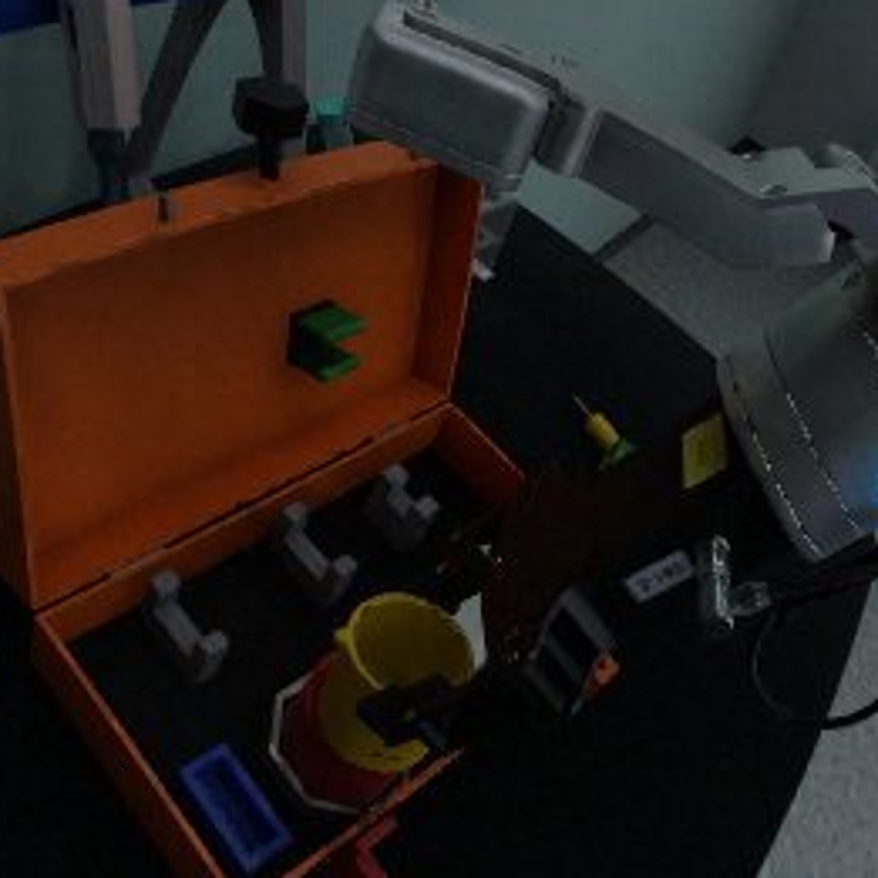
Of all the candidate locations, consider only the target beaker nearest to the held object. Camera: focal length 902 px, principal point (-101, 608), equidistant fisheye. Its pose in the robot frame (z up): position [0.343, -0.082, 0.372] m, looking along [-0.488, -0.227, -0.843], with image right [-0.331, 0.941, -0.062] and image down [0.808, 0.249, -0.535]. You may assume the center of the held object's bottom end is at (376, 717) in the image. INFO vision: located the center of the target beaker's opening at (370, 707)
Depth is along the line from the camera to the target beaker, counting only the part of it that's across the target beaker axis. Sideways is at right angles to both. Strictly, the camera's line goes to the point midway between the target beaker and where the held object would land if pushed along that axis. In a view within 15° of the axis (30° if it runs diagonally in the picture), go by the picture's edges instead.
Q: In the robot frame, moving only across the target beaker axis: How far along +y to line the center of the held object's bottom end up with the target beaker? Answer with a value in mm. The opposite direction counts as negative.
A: 3

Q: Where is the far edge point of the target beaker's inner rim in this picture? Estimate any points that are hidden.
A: (402, 669)

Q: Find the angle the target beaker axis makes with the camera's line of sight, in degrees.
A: 36°

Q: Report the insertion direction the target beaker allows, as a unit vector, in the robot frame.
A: [0.00, 0.00, -1.00]

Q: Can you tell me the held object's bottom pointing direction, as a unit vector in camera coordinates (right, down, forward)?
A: [0.12, 0.64, 0.76]

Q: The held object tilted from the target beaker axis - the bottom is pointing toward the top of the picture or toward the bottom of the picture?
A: Down

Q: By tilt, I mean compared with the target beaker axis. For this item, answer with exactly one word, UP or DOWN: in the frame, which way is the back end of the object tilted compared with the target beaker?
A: UP

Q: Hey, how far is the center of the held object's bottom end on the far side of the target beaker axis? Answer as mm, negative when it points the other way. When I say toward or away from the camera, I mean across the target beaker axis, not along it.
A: -12

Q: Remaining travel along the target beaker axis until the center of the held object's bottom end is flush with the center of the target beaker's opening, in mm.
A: 15 mm

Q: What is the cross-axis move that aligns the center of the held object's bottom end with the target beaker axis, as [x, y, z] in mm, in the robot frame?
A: [-12.3, 2.6, 0.0]

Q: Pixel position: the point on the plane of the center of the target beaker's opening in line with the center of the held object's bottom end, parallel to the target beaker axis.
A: (362, 733)
